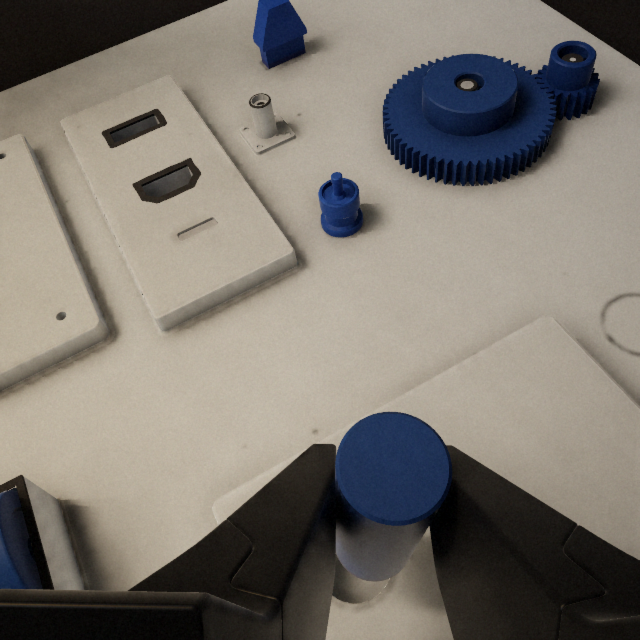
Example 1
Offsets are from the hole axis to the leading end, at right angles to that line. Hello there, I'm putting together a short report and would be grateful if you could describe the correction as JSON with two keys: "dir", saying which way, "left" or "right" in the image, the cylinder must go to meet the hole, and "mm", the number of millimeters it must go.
{"dir": "left", "mm": 5.0}

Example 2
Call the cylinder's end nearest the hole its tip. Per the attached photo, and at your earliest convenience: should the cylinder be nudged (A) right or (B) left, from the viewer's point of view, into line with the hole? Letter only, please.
B

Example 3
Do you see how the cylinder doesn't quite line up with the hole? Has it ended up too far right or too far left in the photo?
It's ended up too far right.

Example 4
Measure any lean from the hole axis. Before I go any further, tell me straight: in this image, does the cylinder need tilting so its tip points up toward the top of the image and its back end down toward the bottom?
No

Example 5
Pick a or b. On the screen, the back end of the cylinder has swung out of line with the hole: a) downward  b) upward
a

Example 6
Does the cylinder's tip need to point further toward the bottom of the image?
Yes

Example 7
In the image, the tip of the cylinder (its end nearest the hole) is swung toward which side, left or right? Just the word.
left
